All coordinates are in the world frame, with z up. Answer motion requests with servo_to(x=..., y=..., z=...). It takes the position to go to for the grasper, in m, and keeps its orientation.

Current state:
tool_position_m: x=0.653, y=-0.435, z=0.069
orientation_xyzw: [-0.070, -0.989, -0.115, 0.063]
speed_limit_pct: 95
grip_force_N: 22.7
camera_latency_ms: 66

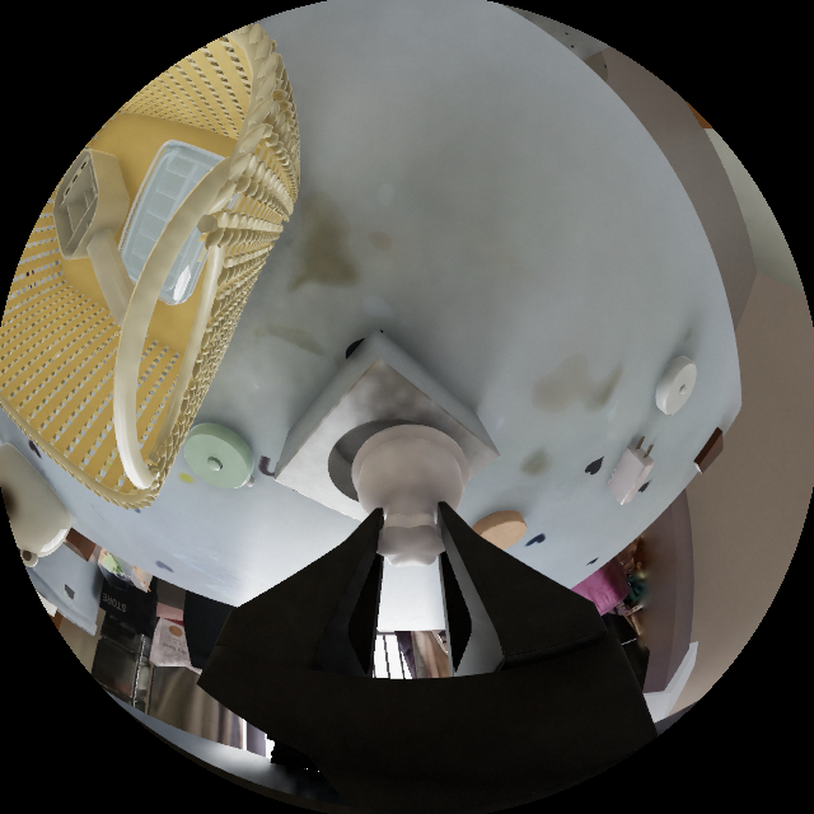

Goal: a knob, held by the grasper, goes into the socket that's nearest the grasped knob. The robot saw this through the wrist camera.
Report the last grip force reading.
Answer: 22.7 N
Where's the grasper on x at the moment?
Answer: 0.653 m
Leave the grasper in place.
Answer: servo_to(x=0.653, y=-0.435, z=0.069)
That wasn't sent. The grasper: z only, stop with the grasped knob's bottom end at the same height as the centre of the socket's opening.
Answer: servo_to(x=0.653, y=-0.435, z=0.063)
